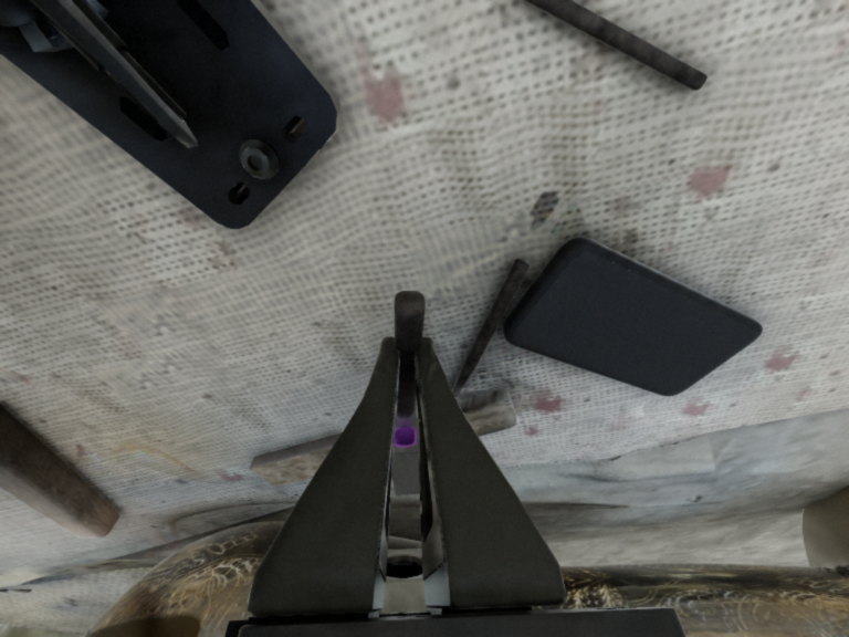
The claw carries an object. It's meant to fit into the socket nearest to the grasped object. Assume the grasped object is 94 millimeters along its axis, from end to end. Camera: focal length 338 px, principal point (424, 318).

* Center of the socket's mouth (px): (404, 436)
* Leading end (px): (404, 426)
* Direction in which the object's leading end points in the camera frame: [-0.06, 0.63, 0.77]
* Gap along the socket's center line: 4.8 mm
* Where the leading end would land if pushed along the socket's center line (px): (404, 431)
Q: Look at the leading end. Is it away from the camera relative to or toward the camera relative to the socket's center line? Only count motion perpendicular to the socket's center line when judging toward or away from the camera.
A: Away
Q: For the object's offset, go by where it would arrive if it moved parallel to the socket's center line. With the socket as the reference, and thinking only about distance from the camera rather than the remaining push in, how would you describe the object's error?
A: Further from the camera than the target
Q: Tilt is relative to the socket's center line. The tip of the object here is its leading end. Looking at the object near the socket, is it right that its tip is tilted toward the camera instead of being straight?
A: No
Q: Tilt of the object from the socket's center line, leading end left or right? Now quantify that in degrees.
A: 4° left
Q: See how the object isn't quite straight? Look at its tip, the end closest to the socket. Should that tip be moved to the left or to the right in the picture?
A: Right
